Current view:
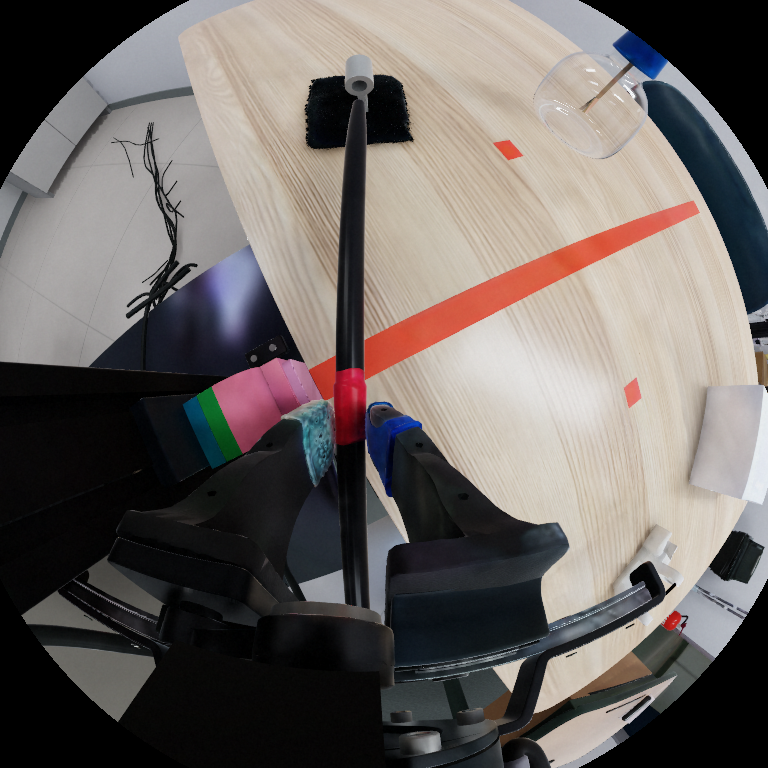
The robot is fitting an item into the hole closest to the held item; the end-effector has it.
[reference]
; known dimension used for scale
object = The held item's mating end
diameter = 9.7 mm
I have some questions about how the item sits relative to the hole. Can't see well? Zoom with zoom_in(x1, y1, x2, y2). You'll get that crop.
zoom_in(320, 50, 420, 150)
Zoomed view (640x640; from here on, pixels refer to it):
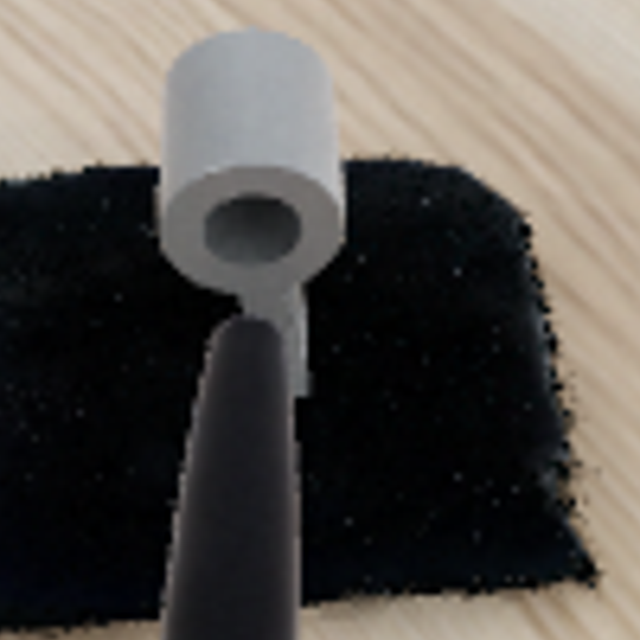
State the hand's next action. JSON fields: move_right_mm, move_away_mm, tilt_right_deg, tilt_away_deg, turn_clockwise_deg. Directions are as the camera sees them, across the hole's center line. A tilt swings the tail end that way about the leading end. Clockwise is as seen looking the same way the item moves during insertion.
{"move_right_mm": 0.6, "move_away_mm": -0.1, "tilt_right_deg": 3, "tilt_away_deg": 3, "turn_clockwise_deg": 0}
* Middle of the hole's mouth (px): (252, 230)
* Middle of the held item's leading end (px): (249, 332)
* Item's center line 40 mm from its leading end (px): (233, 556)
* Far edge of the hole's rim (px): (253, 265)
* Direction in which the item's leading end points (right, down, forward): [-0.01, -1.00, 0.04]
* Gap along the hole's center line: 21 mm
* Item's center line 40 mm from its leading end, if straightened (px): (257, 573)
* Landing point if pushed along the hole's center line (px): (246, 231)
